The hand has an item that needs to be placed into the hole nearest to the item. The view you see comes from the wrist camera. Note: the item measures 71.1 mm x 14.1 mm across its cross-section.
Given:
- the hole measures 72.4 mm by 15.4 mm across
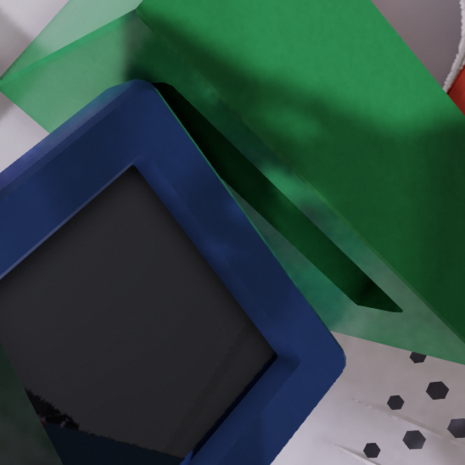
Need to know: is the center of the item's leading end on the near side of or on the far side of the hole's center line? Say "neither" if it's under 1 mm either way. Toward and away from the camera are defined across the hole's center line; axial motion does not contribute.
near side

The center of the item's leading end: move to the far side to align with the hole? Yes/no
yes

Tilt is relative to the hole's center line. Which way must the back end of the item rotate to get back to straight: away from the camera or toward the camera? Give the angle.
Away from the camera, 4.4°

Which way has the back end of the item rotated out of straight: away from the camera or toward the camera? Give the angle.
Toward the camera, 4.4°

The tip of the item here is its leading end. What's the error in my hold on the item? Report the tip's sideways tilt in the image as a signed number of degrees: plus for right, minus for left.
11.2°

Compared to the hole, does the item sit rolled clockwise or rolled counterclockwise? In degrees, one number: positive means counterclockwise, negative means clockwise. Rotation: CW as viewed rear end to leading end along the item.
0.9

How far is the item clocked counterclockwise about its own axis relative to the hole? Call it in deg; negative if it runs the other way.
0.9

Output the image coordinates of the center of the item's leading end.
[241, 224]

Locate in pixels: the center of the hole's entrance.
[274, 208]

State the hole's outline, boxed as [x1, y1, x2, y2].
[128, 79, 407, 315]

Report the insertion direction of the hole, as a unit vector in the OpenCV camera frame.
[0.52, -0.76, 0.39]

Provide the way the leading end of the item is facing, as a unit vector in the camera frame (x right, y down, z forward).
[0.66, -0.61, 0.43]

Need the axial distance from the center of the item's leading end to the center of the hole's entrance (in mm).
7.3

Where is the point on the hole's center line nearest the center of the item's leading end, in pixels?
[256, 238]
